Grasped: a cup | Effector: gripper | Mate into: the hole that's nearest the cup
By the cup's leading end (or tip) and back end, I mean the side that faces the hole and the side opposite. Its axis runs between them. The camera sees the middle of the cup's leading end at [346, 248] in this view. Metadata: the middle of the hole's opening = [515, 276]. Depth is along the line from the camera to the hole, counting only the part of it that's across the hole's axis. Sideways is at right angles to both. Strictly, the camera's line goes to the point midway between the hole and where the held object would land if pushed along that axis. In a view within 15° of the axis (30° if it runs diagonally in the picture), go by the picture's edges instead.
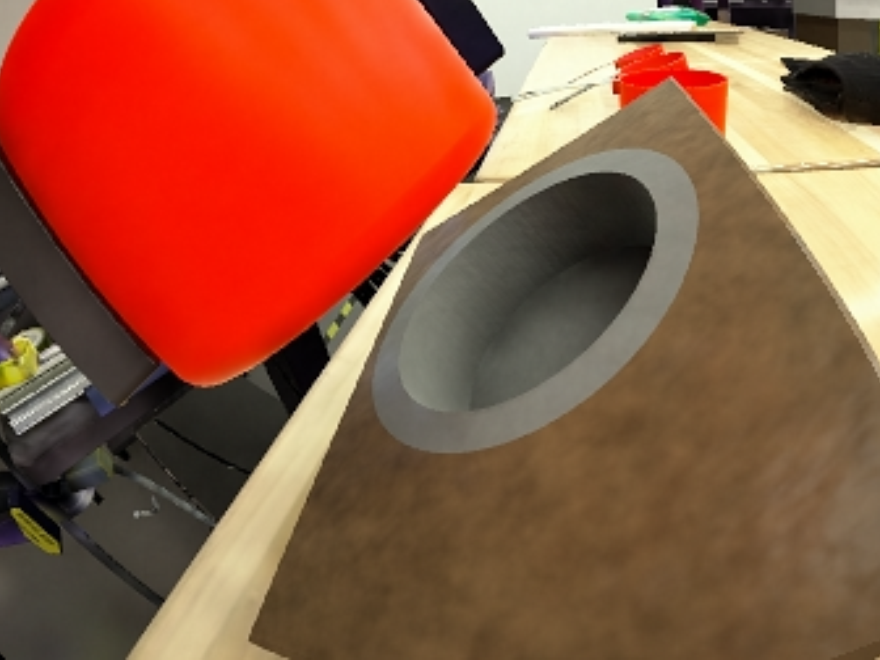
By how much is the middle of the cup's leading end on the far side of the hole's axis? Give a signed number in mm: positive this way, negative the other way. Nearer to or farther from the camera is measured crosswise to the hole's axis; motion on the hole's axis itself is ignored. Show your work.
Leading end at [346, 248], hole at [515, 276]
Gap along the axis ≈ 26.6 mm
Pushed straight in, it lands at [478, 375]
Its miss has a component of 46.1 px toward the camera
Scale that way ≈ 3.23 px/mm
Offset = 46.1 / 3.23 = 14.3 mm
Final answer: -14.3
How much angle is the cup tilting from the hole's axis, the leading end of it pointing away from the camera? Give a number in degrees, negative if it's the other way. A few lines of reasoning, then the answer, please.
Leading end at [346, 248]
30 mm back along its center line: [198, 64]
If it were straight, that would be at [188, 64]
The difference has a component of 6.0 px away from the camera
At about 2.34 px/mm, that's 6.0 / 2.34 = 2.6 mm
Its back end leans asin(2.6 / 30) = 5° that way, so its leading end points toward the camera
Final answer: -5
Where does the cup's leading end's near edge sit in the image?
[344, 307]
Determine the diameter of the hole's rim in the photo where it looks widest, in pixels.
315
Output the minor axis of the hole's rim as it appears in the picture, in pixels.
158
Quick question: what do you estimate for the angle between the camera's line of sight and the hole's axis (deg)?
62
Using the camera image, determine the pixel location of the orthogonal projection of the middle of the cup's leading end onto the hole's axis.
[413, 161]
